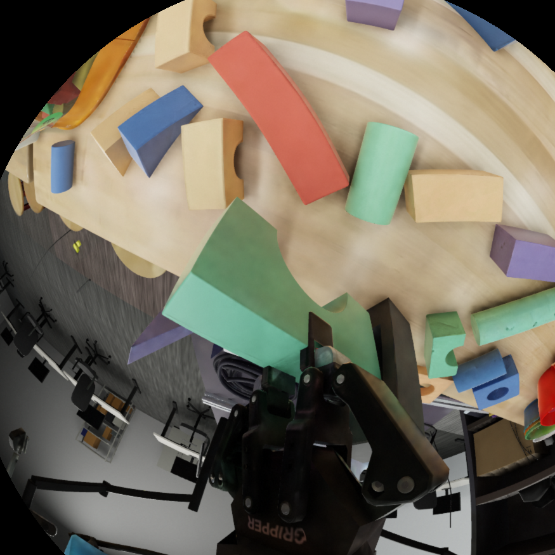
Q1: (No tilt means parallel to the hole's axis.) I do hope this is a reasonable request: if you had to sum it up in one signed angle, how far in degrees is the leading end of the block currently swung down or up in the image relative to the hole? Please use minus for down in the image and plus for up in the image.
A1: +5°
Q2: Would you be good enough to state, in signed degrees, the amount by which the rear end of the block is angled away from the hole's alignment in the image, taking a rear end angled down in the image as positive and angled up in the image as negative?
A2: +5°
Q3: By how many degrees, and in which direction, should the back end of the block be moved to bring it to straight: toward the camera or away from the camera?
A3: 14°, away from the camera
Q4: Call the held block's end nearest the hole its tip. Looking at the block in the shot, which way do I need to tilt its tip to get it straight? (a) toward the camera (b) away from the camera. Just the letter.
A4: a
